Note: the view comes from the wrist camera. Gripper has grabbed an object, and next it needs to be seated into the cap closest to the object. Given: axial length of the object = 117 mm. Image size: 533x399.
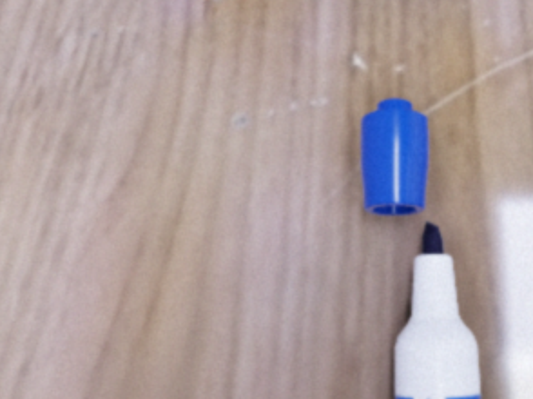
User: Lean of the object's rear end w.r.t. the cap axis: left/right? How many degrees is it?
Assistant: Right, 0.3 degrees

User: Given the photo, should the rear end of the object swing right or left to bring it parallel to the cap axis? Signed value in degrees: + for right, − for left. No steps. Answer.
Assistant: -0.3

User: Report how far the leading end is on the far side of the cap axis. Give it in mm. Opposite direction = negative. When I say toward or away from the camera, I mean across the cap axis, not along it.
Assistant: -2

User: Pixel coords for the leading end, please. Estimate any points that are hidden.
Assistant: (429, 219)

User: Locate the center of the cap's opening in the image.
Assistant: (394, 210)

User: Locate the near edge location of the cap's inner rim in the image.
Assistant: (393, 205)

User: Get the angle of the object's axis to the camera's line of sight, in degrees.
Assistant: 78.7 degrees

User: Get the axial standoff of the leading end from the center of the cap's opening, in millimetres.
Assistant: 3 mm

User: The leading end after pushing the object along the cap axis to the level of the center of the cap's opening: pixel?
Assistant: (429, 207)
